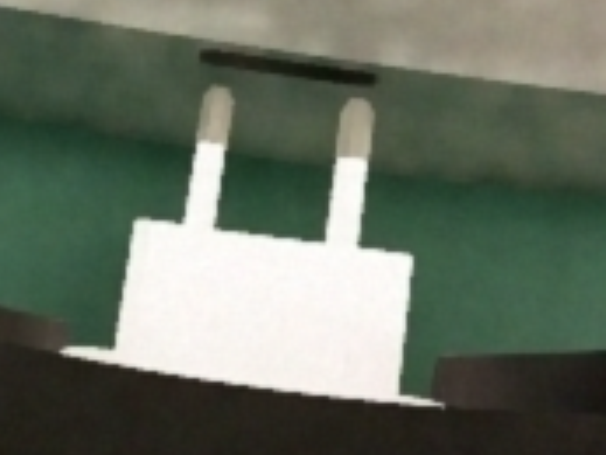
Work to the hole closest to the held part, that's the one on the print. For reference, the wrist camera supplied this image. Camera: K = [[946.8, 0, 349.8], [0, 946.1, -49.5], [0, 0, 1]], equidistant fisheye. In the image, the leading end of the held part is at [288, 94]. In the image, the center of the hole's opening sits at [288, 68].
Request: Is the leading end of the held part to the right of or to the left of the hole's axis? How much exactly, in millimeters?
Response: right, 0.4 mm
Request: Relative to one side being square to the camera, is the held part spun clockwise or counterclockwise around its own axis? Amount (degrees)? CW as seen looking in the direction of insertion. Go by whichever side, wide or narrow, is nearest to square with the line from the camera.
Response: counterclockwise, 16°
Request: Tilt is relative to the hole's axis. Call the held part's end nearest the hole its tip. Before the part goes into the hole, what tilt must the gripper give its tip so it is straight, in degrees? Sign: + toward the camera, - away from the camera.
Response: -6°
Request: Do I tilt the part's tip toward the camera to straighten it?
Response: No.
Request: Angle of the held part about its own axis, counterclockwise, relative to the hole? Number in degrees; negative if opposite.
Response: +19
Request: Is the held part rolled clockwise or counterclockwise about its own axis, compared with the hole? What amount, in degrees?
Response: counterclockwise, 19°
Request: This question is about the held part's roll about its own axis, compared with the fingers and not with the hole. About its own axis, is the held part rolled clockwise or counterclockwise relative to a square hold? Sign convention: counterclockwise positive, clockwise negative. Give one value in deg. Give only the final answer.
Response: +18
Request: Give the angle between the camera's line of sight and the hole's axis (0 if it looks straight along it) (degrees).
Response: 72°
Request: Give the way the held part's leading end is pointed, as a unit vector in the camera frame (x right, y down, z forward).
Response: [0.12, -0.93, 0.34]
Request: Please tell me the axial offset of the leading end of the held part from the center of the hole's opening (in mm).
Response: 3.3 mm
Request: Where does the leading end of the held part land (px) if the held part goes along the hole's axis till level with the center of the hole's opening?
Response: [291, 68]
